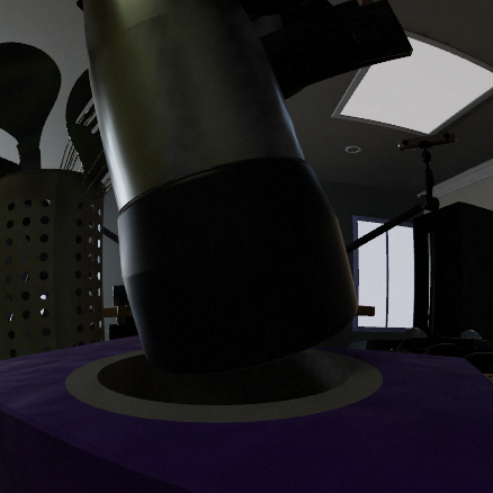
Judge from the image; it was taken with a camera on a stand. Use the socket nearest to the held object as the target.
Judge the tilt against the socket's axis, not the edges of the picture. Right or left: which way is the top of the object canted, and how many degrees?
Left, 14.6 degrees
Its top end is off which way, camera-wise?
Toward the camera.
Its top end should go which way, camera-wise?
Away from the camera.
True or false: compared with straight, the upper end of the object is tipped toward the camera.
True
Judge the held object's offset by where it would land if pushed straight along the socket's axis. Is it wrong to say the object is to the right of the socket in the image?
No
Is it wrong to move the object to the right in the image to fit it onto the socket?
Yes
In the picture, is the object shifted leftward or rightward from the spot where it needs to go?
It's shifted rightward.
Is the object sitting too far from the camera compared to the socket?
Yes
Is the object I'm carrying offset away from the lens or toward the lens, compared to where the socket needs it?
It's offset away from the lens.
